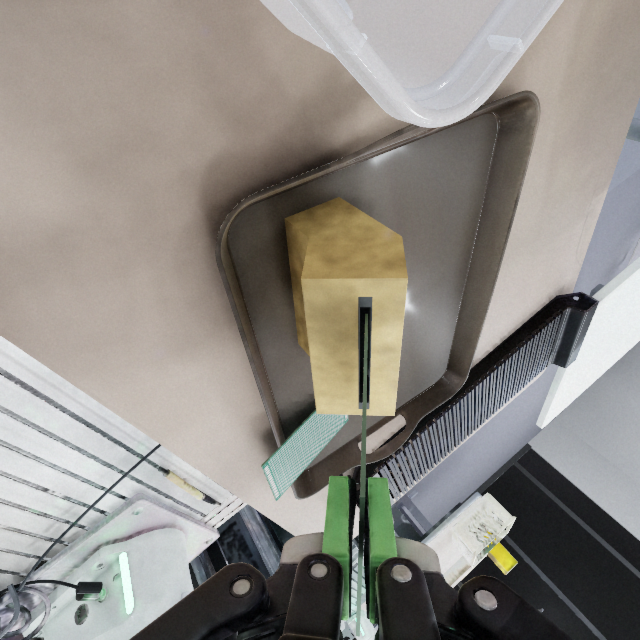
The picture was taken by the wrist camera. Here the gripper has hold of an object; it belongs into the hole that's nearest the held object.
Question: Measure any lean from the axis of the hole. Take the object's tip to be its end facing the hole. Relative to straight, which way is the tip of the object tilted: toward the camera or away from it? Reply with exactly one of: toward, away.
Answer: away
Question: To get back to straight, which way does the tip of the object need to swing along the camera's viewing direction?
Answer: Toward the camera
